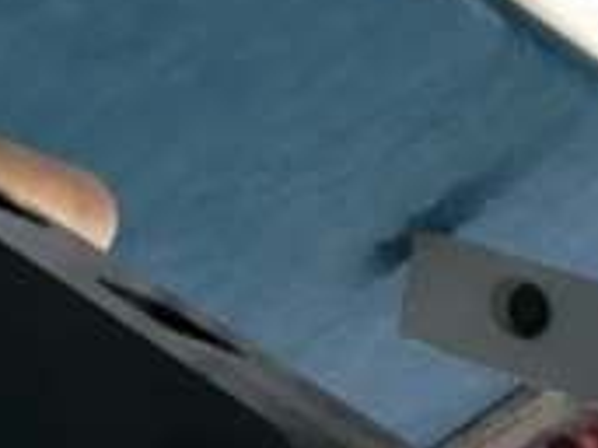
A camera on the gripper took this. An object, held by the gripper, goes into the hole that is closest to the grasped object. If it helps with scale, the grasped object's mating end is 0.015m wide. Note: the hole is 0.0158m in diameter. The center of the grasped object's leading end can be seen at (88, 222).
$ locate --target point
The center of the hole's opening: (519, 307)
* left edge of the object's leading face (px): (56, 227)
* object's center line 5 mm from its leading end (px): (70, 215)
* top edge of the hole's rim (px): (511, 275)
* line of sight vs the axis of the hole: 15 degrees
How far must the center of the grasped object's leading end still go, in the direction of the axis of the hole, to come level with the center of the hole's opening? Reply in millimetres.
Can't tell exactly when looking along the axis: about 202 to 250 mm. A side view would settle it.
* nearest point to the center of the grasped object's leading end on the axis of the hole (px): (99, 191)
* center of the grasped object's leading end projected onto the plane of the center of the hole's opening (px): (513, 325)
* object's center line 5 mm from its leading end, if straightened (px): (72, 218)
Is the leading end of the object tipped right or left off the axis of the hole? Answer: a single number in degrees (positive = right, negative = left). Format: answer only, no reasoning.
5
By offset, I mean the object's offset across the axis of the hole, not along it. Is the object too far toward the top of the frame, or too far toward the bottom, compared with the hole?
Too far toward the bottom
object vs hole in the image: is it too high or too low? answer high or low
low
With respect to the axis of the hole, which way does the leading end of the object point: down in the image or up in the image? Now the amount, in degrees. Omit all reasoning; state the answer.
6 degrees down
